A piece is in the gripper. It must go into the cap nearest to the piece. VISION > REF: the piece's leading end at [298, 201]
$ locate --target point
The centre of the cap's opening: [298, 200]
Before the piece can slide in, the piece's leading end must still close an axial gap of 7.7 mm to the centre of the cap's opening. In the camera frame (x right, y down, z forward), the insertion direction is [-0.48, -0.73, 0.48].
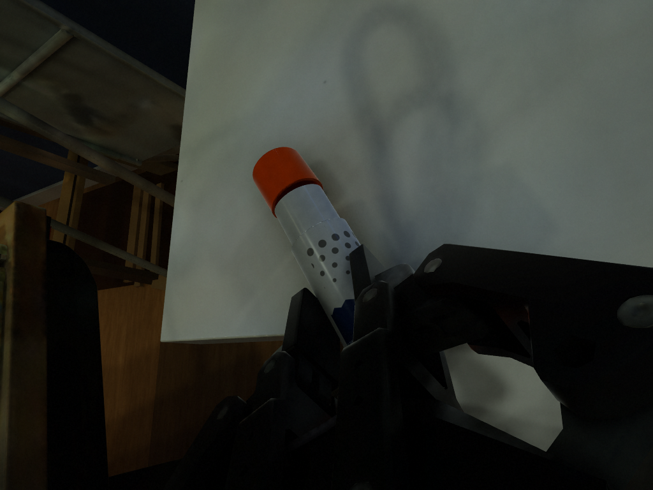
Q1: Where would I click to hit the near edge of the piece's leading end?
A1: [291, 190]
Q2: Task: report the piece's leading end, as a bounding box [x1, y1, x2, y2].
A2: [274, 184, 322, 218]
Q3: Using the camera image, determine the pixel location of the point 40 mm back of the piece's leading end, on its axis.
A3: [342, 277]
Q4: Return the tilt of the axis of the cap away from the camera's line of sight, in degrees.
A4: 54°
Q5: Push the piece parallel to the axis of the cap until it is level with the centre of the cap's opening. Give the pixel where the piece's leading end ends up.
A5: [291, 190]
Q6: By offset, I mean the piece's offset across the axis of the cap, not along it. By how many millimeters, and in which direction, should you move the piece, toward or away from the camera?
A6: 9.6 mm away from the camera
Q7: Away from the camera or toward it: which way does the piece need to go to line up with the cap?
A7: away
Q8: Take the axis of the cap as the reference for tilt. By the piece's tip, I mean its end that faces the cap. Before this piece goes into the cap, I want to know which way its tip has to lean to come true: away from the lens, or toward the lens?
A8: Away from the lens
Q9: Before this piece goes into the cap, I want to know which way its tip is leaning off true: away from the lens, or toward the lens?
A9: Toward the lens
